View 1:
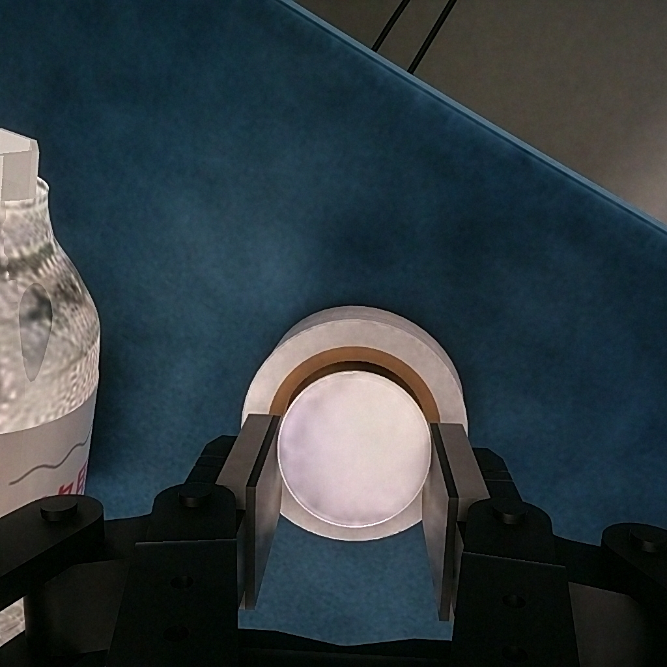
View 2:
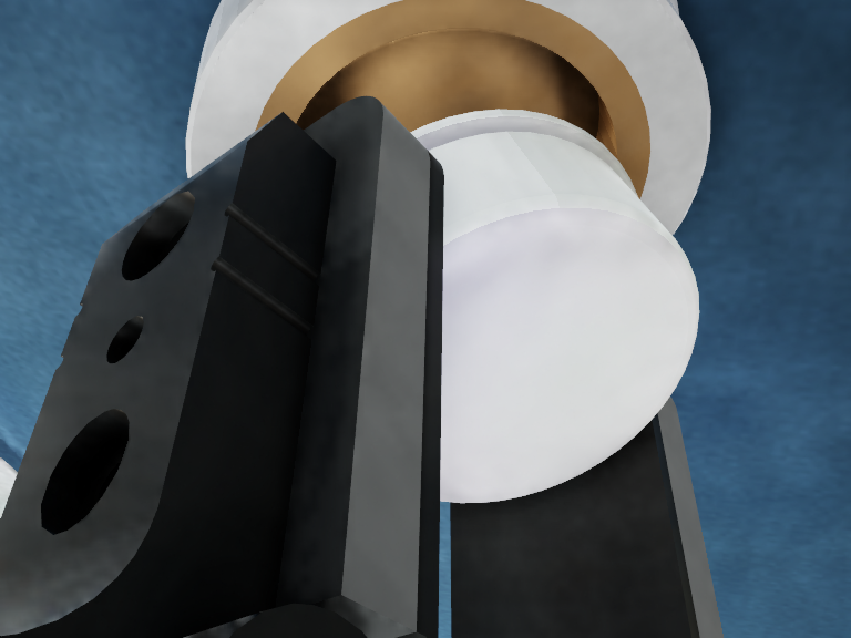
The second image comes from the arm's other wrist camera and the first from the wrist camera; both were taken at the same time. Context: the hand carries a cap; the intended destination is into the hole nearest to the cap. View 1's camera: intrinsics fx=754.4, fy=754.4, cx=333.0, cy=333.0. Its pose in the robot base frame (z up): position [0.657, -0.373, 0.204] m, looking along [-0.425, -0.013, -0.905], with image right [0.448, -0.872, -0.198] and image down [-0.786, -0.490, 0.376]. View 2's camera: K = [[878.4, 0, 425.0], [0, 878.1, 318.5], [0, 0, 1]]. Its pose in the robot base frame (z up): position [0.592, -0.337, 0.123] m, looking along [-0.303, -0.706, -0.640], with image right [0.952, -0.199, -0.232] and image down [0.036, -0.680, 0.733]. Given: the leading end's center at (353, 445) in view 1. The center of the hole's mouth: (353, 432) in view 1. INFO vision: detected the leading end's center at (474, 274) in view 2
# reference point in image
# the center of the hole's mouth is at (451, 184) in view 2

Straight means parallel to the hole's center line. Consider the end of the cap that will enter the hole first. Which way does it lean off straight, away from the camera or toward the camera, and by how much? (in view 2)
Away from the camera, 5.9°
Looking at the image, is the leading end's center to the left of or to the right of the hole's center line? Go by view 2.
Right
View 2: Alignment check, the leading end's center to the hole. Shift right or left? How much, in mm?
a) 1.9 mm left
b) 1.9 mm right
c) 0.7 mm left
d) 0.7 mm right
c
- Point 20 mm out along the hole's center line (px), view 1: (351, 457)
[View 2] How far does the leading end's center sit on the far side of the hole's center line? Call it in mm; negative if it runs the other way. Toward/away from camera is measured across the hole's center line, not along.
0.0
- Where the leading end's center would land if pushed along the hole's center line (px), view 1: (355, 430)
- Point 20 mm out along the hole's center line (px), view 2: (474, 327)
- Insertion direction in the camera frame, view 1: [0.05, -0.12, 0.99]
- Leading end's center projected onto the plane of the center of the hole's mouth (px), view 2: (458, 183)
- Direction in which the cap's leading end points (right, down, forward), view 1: [0.02, 0.12, 0.99]
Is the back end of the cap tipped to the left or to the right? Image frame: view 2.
right
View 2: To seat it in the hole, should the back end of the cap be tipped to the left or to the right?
left
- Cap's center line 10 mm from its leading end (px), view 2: (512, 342)
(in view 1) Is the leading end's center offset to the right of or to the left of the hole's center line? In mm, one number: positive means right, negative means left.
0.3
